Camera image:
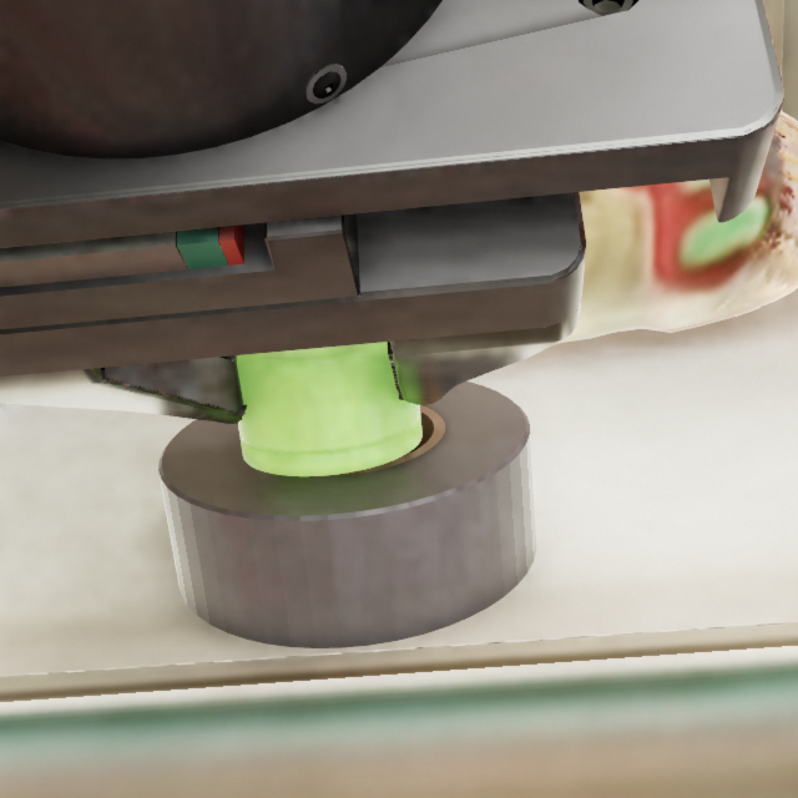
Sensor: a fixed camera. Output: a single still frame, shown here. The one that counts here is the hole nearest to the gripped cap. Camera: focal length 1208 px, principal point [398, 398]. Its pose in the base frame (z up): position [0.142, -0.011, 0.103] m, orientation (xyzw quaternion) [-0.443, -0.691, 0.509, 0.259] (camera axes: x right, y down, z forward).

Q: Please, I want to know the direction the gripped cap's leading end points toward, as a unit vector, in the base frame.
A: [0.04, 0.02, -1.00]

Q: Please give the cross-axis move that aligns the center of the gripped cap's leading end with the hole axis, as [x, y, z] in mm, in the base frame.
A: [-14.5, -7.1, 0.0]

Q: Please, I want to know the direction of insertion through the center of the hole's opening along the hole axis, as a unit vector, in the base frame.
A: [0.00, 0.00, -1.00]

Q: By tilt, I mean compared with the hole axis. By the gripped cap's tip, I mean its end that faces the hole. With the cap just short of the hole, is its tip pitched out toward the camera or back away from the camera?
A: Out toward the camera

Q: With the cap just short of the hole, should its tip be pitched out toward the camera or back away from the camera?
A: Back away from the camera

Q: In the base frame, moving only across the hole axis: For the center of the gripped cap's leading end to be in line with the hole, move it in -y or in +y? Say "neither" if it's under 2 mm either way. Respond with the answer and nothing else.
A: -y

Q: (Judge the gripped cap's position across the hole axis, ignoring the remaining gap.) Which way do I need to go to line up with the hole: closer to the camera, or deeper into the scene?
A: Deeper into the scene.
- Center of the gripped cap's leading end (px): [333, 445]
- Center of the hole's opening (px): [344, 434]
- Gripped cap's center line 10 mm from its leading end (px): [326, 387]
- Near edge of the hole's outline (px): [348, 470]
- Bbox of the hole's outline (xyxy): [254, 402, 433, 472]
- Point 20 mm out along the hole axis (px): [331, 327]
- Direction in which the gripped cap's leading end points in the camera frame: [0.10, 0.95, 0.30]
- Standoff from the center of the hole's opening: 4.7 mm
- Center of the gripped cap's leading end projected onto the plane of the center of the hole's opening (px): [336, 471]
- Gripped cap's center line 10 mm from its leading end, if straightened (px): [326, 388]
